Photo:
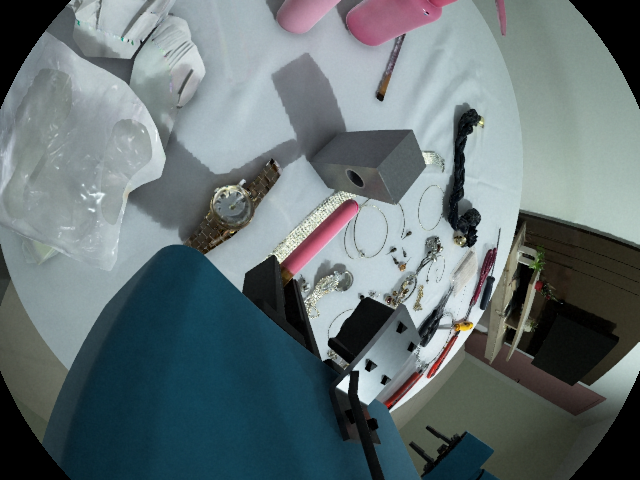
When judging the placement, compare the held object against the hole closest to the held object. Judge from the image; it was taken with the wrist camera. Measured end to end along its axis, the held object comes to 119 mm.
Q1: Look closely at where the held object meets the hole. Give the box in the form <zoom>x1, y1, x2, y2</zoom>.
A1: <zoom>300, 140, 410, 250</zoom>
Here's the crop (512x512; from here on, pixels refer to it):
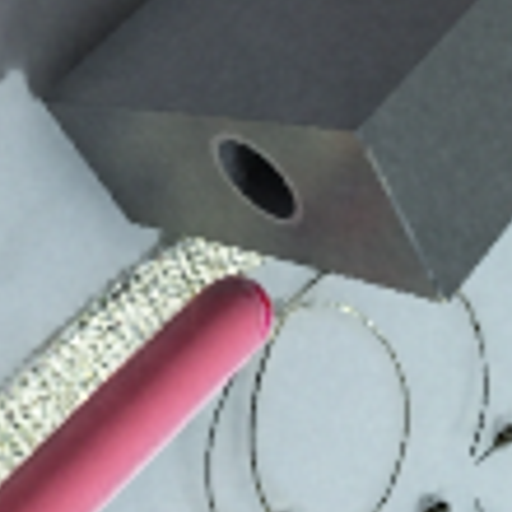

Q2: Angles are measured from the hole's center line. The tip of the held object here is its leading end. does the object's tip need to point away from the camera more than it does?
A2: no

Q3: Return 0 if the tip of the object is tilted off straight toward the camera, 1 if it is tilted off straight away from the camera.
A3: 1

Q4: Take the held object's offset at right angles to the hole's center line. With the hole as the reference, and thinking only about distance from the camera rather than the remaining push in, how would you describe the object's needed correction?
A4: Closer to the camera

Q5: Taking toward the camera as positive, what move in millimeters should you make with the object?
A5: 13 mm
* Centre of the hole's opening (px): (256, 179)
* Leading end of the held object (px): (259, 290)
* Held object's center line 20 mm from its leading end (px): (176, 371)
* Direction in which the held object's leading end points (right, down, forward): [0.68, -0.68, 0.28]
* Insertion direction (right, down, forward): [0.66, -0.73, 0.16]
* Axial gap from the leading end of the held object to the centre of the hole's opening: 8 mm
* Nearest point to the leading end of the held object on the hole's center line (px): (223, 215)
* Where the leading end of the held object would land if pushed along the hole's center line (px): (289, 256)
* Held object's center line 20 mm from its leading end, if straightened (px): (178, 380)
